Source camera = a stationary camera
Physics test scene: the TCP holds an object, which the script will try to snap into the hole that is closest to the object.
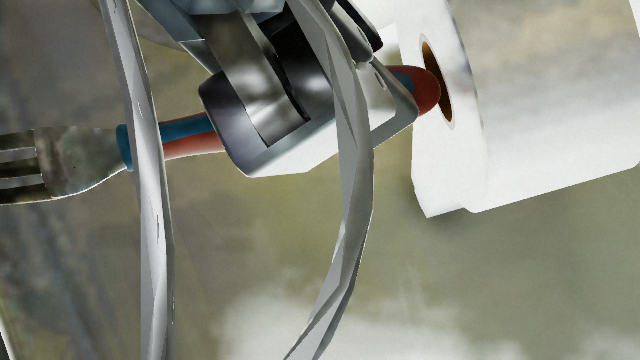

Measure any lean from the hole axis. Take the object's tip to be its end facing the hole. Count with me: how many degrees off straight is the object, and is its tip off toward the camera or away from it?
5 degrees, away from the camera.
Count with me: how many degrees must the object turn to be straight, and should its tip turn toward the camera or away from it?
5 degrees, toward the camera.
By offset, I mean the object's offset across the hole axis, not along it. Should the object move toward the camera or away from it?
away
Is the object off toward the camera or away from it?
toward
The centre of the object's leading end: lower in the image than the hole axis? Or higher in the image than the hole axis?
Lower
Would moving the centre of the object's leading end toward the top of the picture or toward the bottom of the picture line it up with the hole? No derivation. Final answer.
Up
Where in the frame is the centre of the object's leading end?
x=439, y=85
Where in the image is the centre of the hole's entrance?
x=436, y=81
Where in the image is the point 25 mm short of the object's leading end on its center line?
x=350, y=102
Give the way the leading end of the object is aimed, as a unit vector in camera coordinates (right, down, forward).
[0.95, -0.19, 0.25]
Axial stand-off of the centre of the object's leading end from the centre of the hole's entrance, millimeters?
1.7 mm
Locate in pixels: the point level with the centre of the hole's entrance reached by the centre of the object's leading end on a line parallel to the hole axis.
x=445, y=84
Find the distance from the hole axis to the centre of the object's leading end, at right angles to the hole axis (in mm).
8.8
